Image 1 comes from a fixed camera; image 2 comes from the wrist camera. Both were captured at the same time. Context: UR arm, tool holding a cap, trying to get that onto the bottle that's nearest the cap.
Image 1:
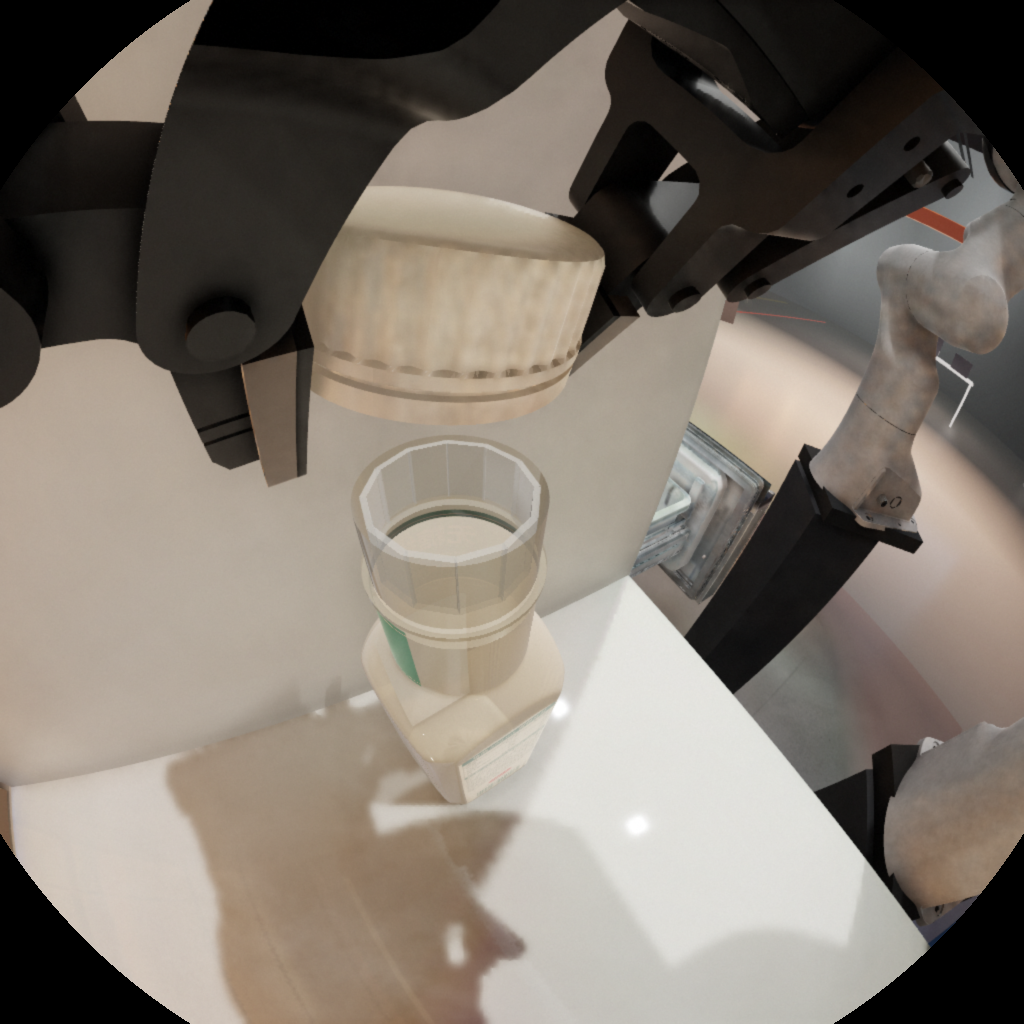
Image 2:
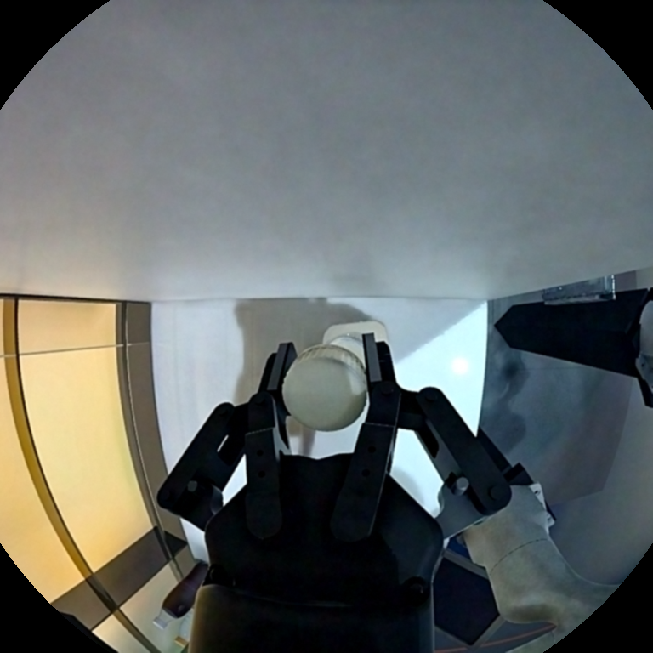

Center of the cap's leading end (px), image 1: (429, 337)
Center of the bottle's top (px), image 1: (450, 491)
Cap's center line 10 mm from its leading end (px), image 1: (439, 273)
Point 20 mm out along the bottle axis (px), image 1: (447, 398)
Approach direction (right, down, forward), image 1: [-0.07, 0.73, 0.69]
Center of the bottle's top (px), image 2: (344, 367)
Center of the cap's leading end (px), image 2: (328, 381)
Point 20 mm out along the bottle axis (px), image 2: (338, 373)
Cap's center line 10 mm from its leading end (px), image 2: (326, 389)
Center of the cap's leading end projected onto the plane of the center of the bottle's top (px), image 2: (338, 370)
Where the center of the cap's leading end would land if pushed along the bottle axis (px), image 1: (437, 502)

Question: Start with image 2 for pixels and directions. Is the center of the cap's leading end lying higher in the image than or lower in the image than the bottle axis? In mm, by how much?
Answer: 2 mm lower

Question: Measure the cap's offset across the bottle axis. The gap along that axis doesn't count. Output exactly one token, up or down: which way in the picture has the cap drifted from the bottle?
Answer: down

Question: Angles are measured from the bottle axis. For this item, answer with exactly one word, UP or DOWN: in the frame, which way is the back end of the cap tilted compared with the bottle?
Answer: DOWN

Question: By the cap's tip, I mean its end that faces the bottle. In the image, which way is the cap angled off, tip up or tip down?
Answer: Tip up

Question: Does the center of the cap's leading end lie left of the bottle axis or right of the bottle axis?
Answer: Left

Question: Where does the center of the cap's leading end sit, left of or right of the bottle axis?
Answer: Left

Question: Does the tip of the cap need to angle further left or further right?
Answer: Further right

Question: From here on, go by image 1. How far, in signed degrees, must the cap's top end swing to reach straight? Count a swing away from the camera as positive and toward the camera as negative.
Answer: +8°

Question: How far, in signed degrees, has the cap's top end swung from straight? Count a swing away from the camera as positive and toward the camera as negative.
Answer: -8°
